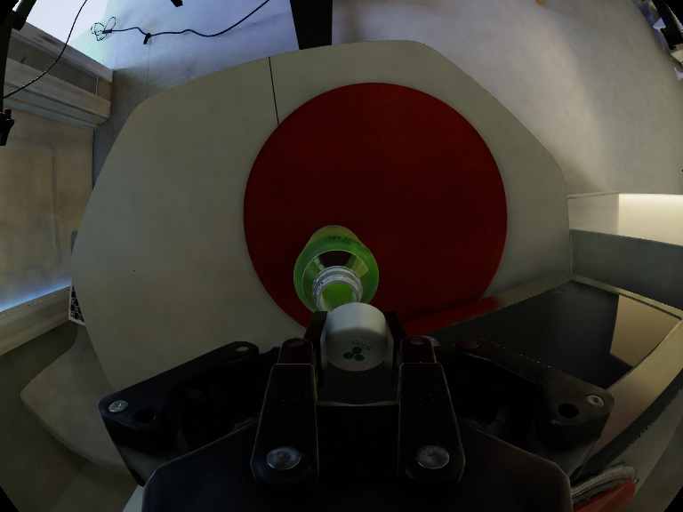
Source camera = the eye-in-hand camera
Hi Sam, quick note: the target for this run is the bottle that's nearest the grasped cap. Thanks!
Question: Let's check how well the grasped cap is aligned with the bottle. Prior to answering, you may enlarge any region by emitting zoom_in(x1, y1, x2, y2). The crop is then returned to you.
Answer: zoom_in(310, 250, 420, 360)
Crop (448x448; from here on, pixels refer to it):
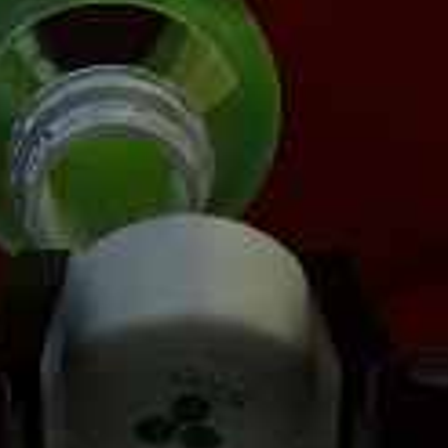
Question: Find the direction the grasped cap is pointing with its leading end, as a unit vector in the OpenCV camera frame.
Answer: [0.03, -0.47, 0.88]
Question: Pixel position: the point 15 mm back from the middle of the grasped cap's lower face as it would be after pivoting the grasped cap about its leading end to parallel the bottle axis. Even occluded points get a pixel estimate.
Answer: (198, 362)
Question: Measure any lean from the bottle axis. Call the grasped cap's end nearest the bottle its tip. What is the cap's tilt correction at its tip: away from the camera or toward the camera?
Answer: The tip needs 18° away from the camera.
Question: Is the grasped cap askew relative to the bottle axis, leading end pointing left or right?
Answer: right
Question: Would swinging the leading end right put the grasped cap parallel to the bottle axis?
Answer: no
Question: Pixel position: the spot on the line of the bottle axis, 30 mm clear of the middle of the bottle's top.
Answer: (121, 286)
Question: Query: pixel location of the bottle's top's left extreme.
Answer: (25, 220)
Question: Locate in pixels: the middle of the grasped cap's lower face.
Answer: (186, 308)
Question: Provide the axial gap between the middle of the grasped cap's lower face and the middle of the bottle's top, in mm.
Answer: 28 mm
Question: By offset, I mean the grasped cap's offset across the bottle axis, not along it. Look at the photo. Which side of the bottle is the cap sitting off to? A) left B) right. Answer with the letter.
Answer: B
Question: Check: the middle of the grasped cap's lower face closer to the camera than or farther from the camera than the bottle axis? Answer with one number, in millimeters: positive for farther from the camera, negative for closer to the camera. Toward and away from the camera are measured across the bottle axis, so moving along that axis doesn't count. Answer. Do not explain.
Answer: 5
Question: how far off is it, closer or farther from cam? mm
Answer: farther, 5 mm
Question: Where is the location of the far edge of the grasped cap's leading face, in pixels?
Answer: (203, 393)
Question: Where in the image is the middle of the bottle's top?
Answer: (114, 206)
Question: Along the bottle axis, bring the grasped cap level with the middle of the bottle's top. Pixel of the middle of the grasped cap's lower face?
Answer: (169, 230)
